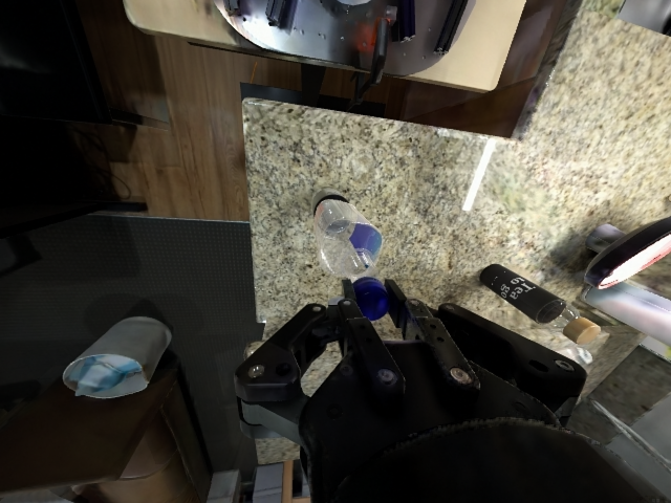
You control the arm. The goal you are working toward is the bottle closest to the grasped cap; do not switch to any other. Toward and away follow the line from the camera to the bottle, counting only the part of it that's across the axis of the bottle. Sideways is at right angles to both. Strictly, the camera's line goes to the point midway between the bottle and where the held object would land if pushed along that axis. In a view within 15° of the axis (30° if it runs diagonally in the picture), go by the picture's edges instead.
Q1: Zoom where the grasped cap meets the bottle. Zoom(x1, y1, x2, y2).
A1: zoom(310, 250, 420, 360)
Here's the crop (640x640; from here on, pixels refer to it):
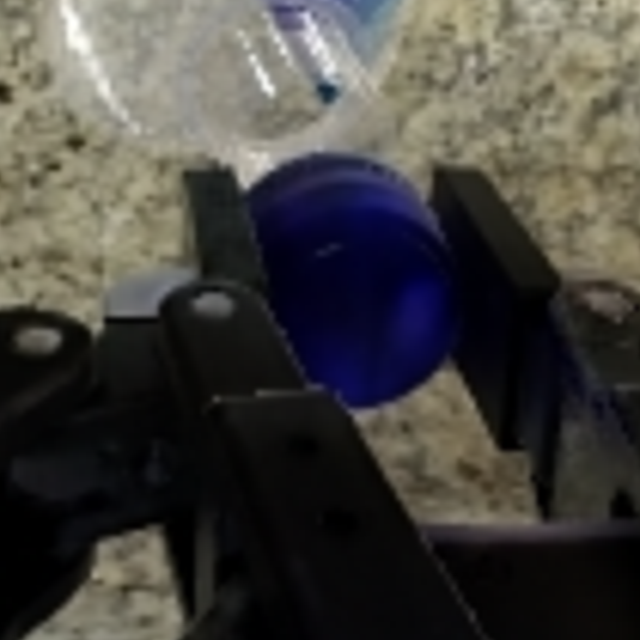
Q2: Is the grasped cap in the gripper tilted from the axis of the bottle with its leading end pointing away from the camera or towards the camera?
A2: Away
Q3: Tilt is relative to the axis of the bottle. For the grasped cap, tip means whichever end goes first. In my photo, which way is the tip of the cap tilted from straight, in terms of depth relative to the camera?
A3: Away from the camera
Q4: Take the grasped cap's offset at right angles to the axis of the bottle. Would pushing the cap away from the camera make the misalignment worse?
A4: Yes
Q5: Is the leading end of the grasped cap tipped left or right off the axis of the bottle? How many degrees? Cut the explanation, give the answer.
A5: 2 deg right
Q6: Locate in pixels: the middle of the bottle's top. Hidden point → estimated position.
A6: (311, 150)
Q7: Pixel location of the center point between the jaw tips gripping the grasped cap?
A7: (324, 229)
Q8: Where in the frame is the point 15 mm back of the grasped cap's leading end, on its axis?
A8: (349, 304)
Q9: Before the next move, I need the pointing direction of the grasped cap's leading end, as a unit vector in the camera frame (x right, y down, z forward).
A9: [-0.04, -0.31, 0.95]
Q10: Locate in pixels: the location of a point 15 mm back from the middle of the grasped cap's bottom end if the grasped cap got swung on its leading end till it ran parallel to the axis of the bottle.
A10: (360, 316)
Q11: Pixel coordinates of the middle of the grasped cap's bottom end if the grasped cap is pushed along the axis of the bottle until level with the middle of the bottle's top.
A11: (316, 223)
